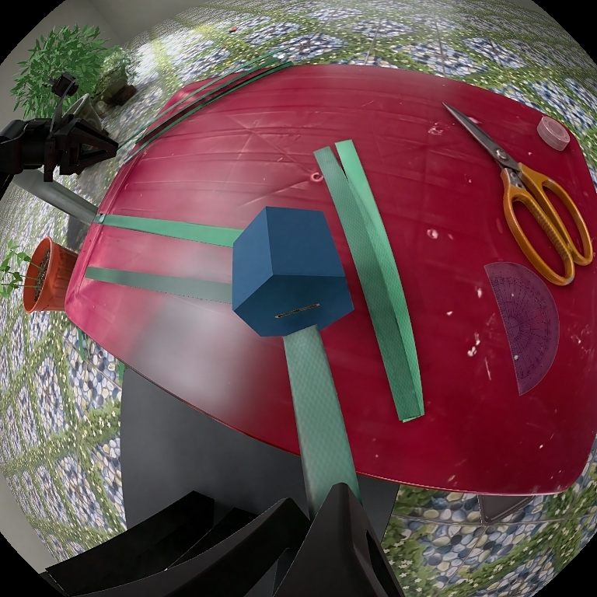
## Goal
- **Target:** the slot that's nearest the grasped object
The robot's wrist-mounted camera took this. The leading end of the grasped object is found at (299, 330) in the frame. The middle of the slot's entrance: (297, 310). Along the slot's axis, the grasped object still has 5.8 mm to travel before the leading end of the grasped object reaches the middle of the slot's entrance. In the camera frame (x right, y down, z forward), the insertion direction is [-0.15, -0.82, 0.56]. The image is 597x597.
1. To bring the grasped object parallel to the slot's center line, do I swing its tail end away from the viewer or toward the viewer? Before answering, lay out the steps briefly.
If it were straight, the grasped object would be seen about 63° from end-on
It's seen about 48° from end-on
Its tail end leans 63 - 48 = 15° toward the viewer, so its leading end points away from the viewer
So: Away

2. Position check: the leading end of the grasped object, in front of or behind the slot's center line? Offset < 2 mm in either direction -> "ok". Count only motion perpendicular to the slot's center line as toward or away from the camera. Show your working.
Leading end at (299, 330), slot at (297, 310)
Gap along the axis ≈ 5.8 mm
Pushed straight in, it lands at (298, 318)
Its miss has a component of 7.9 px away from the viewer
Scale that way ≈ 1.17 px/mm
Offset = 7.9 / 1.17 = 6.8 mm
So: Behind
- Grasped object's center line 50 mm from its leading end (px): (318, 442)
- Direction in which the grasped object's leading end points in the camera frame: [-0.12, -0.65, 0.75]
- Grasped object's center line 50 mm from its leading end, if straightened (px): (320, 447)
